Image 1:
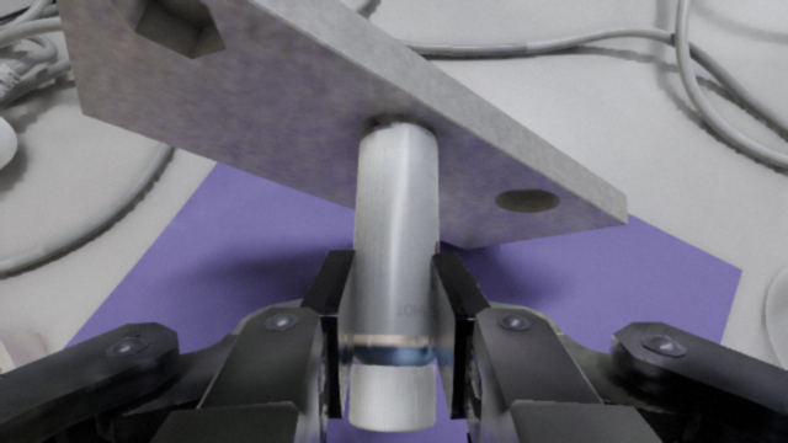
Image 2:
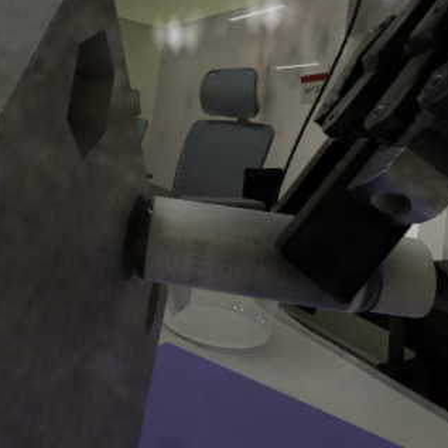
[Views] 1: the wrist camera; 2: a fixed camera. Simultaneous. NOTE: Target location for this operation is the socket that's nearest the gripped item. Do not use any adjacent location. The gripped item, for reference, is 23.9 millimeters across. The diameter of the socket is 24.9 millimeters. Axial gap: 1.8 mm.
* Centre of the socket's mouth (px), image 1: [398, 136]
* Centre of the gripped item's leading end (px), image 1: [398, 141]
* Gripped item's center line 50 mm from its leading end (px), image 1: [394, 306]
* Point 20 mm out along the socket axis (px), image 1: [389, 195]
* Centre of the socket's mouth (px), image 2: [134, 236]
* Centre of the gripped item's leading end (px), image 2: [141, 235]
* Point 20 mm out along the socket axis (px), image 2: [202, 249]
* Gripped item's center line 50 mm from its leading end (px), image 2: [315, 262]
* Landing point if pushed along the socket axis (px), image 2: [135, 234]
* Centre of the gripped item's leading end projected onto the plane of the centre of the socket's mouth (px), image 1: [399, 135]

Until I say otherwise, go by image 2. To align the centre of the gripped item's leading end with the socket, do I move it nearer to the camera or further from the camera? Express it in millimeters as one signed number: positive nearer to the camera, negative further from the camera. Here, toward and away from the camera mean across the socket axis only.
0

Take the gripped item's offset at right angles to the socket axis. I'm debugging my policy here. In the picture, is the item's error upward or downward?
Upward

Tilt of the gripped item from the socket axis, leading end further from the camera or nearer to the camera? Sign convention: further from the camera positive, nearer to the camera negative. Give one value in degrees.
-6
